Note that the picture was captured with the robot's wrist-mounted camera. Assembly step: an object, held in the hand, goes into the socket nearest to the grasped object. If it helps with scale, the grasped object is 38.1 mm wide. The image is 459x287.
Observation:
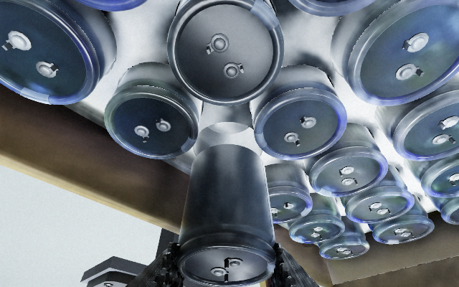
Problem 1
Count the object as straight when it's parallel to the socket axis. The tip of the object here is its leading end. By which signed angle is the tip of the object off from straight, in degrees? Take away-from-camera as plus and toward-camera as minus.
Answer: +4°
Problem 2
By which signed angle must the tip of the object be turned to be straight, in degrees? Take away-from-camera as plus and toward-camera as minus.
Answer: -4°
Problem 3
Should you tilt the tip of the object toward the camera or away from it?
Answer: toward
